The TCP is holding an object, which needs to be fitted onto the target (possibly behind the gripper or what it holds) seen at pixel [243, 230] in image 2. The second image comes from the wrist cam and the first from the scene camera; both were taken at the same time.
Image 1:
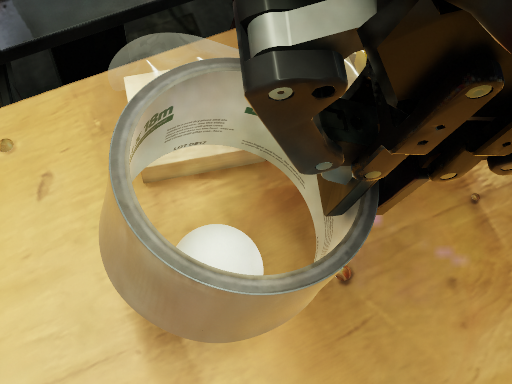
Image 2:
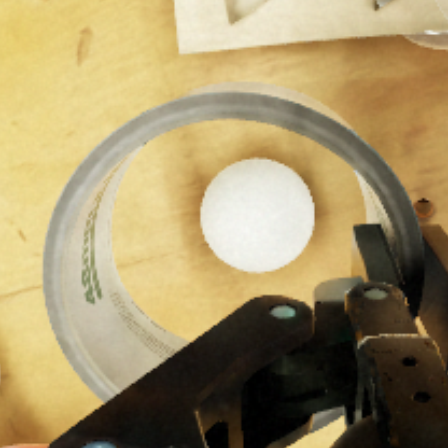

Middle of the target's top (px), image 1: (216,253)
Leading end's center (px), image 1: (217,228)
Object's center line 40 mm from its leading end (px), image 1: (241,175)
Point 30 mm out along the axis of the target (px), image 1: (215,221)
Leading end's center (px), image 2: (235,230)
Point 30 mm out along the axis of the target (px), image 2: (217,260)
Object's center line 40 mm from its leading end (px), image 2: (227,273)
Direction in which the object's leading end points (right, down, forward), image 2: [-0.02, -0.24, 0.97]
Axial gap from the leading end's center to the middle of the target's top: 14.3 mm
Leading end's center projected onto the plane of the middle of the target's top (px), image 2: (247,217)
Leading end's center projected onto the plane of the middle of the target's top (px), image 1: (217,243)
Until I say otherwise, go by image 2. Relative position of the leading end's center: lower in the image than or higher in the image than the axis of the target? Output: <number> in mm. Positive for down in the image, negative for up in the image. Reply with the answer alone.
-4.5
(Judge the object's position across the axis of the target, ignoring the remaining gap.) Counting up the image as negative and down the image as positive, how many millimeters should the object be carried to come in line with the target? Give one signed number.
+4.5 mm
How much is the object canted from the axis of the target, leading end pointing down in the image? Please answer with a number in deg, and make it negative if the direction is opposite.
1
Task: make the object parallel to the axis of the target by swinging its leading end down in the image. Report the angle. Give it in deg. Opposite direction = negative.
-1
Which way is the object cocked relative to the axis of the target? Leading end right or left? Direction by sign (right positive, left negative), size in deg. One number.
-12
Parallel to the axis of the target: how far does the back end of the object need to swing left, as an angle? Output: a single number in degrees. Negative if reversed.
12
